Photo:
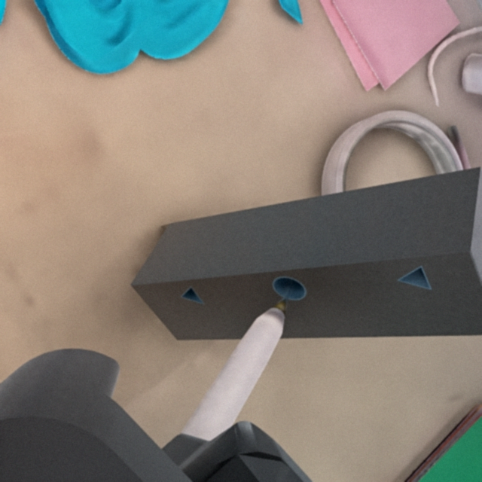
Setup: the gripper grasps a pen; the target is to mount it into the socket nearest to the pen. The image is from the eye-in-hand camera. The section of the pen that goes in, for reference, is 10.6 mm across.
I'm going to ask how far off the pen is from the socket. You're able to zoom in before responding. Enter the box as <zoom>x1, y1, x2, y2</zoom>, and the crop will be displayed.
<zoom>200, 240, 370, 410</zoom>
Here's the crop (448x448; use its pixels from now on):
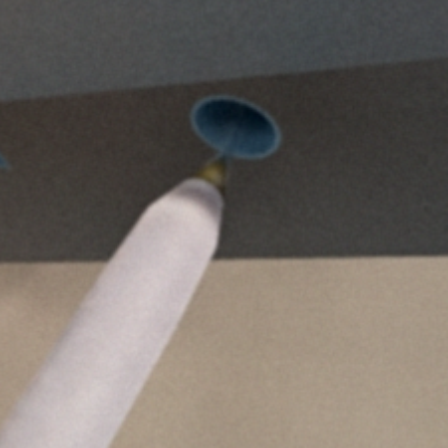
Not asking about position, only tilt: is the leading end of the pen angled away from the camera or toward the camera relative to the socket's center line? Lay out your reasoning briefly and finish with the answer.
If it were straight, the pen would be seen about 54° from end-on
It's seen about 43° from end-on
Its rear end leans 54 - 43 = 11° toward the camera, so its leading end points away from the camera
Answer: away
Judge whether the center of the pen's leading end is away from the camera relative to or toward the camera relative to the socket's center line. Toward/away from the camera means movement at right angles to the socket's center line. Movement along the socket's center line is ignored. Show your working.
Leading end at (227,152), socket at (235,127)
Gap along the axis ≈ 7.5 mm
Pushed straight in, it lands at (244,110)
Its miss has a component of 19.1 px toward the camera
Scale that way ≈ 4.42 px/mm
Offset = 19.1 / 4.42 = 4.3 mm
Answer: toward
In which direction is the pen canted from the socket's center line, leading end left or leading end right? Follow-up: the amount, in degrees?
right, 7°
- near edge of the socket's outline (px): (244,103)
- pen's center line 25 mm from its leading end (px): (154,273)
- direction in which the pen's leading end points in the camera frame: [0.42, -0.50, 0.76]
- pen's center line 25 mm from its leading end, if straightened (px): (166,306)
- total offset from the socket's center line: 4.3 mm
